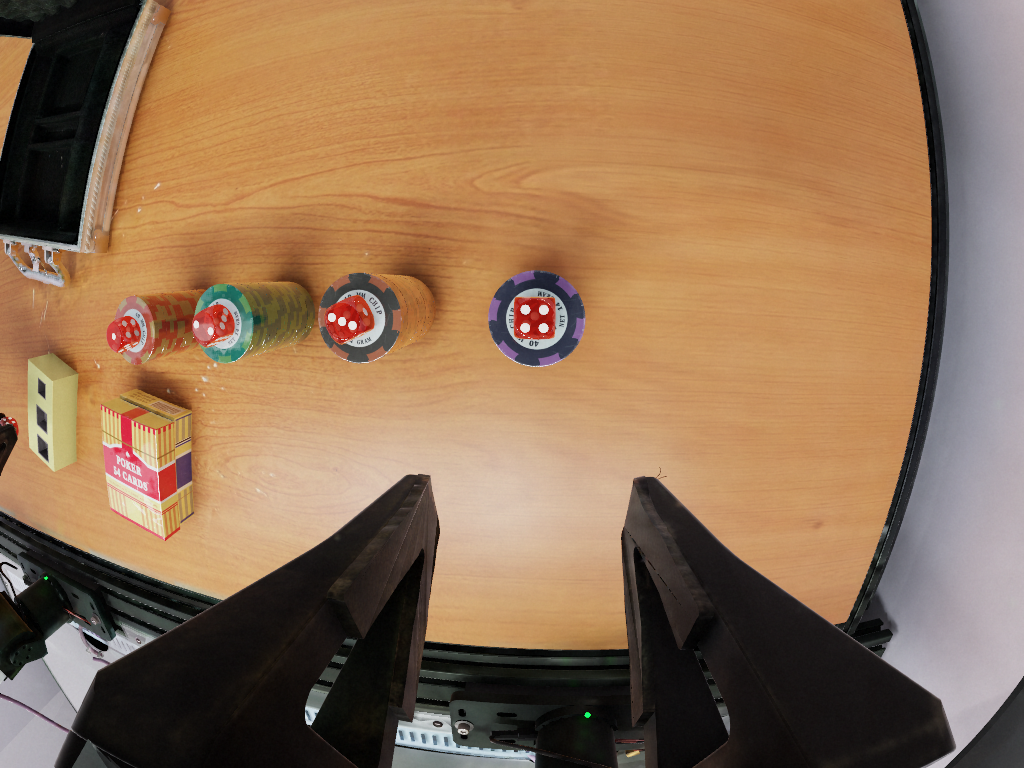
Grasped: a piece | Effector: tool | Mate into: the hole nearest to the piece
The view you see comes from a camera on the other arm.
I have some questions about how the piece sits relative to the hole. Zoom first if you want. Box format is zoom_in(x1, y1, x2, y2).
zoom_in(0, 360, 100, 460)
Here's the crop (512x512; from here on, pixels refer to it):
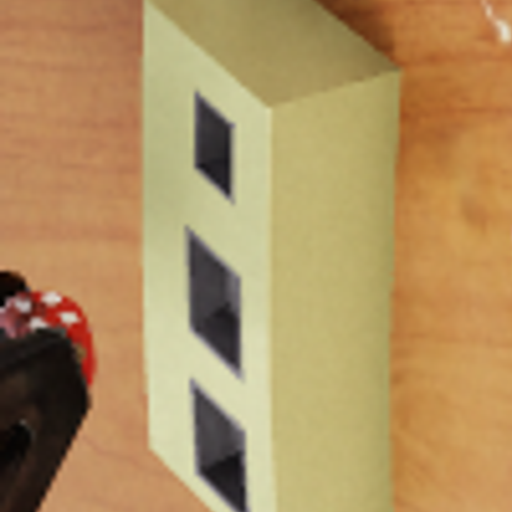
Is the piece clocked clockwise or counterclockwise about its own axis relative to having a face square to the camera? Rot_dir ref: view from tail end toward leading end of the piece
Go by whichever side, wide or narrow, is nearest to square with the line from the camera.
Clockwise
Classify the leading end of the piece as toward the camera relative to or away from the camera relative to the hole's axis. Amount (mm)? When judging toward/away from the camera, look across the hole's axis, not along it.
Can't tell exactly from this view: probably between 3.0 mm toward and 8.0 mm away. I'd look again from closer, or from another side.
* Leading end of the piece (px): [77, 345]
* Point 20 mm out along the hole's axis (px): [132, 335]
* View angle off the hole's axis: 63°
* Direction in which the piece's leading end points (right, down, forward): [0.02, -0.11, 0.99]
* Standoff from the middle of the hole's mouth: 32.8 mm
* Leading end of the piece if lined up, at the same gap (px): [78, 355]
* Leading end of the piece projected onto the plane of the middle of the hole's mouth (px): [213, 294]
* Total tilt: 7°
